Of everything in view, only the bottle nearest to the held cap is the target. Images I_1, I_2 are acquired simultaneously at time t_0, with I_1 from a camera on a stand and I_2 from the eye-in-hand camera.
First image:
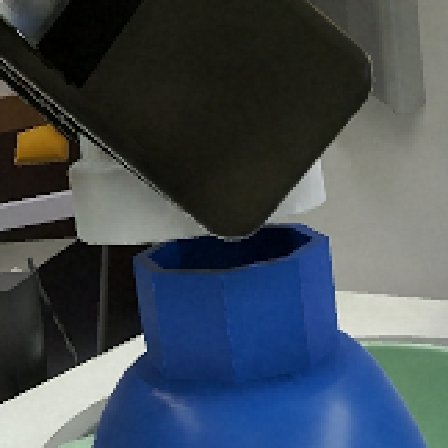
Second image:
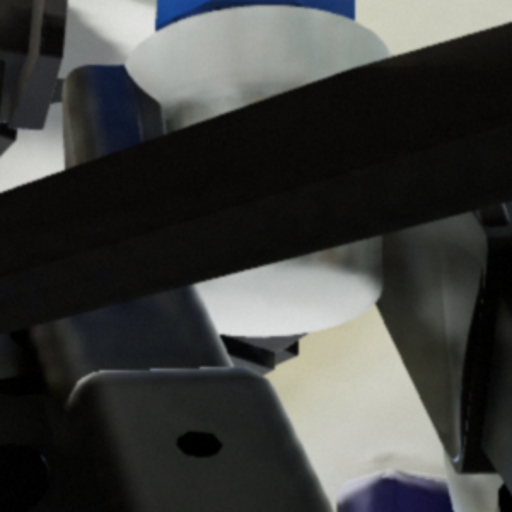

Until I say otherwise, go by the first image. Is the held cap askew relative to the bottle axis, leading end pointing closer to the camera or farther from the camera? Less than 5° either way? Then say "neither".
closer
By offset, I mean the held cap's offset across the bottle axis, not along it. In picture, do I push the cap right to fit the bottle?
Yes
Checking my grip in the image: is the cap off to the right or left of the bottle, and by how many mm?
Left, 2.4 mm
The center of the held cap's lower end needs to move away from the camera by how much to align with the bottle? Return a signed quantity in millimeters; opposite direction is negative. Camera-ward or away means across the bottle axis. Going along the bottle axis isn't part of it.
0.4
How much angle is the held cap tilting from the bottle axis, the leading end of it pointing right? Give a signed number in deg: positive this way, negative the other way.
2
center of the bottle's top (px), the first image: [229, 247]
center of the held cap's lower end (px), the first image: [201, 221]
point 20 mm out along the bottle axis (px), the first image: [203, 52]
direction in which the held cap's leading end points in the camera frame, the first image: [0.17, 0.97, 0.15]
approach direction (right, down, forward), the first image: [0.15, 0.95, 0.26]
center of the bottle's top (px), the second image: [254, 49]
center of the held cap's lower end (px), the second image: [255, 66]
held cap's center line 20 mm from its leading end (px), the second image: [273, 266]
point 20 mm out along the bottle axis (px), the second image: [245, 243]
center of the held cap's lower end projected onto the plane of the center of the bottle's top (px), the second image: [257, 37]
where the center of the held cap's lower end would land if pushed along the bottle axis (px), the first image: [205, 251]
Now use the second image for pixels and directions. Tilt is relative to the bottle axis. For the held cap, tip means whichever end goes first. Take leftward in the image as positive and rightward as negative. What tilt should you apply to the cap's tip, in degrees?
-6°
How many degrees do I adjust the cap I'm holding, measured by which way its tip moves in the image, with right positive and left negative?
6°
